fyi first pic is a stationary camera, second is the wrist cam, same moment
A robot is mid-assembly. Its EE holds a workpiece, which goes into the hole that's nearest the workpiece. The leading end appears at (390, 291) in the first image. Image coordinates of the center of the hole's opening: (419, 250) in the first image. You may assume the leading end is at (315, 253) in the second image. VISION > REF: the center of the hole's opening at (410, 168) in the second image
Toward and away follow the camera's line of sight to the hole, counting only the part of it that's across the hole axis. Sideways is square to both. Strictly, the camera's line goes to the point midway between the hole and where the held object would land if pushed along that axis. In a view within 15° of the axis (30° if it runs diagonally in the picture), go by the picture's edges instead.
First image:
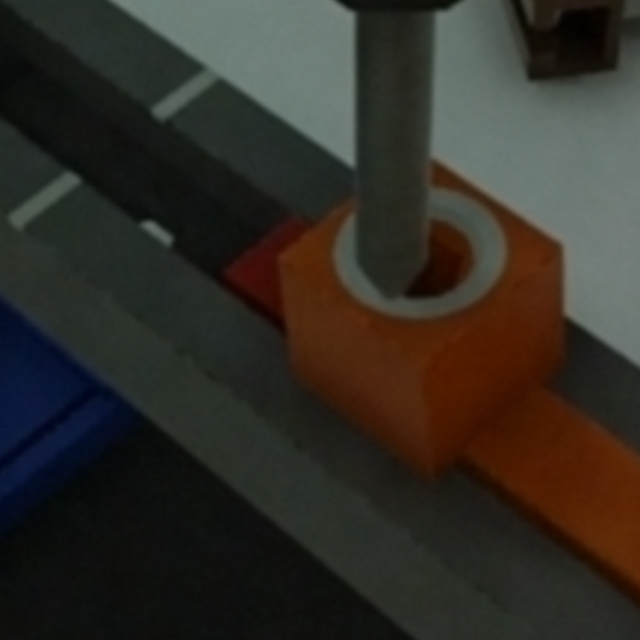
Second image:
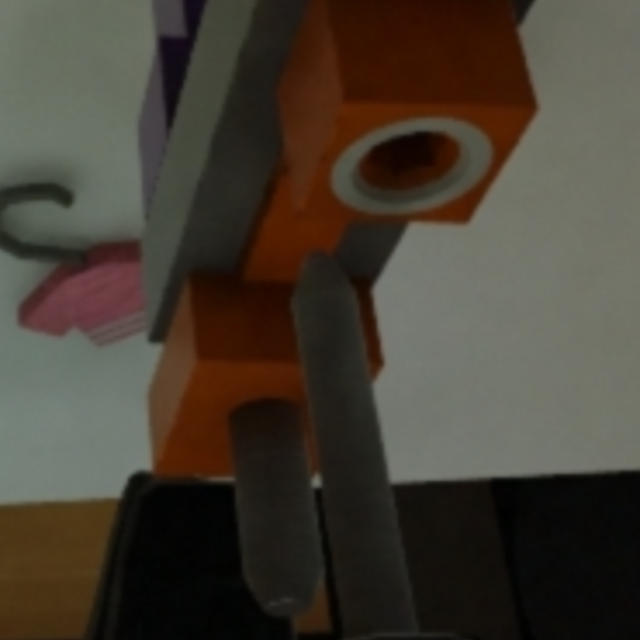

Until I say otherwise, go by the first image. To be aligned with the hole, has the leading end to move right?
Yes
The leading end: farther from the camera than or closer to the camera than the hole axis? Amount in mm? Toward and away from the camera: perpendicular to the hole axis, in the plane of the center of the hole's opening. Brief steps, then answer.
The first image: leading end at (390, 291), hole at (419, 250)
The second image: leading end at (315, 253), hole at (410, 168)
Let g be the gap along the axis, d the offset away from the first image's camera, and s the offset to the right in the first image
s ≈ -2.7 mm
In the first image it looks -3.2 mm out along the axis: 0.65 g + 0.76 d + 0.01 s = -3.2
In the second image it looks 6.0 mm out along the axis: 0.81 g - 0.23 d + 0.54 s = 6.0
Solving: g = 6.5 mm, d = -9.7 mm
Answer: Closer, 9.7 mm
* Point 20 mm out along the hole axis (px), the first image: (408, 93)
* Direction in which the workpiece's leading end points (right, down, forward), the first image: [0.07, 0.67, 0.74]
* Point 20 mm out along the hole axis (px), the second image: (445, 345)
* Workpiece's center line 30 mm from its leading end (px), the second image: (365, 544)
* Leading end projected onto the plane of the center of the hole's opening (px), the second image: (307, 199)
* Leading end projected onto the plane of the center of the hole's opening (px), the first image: (394, 339)
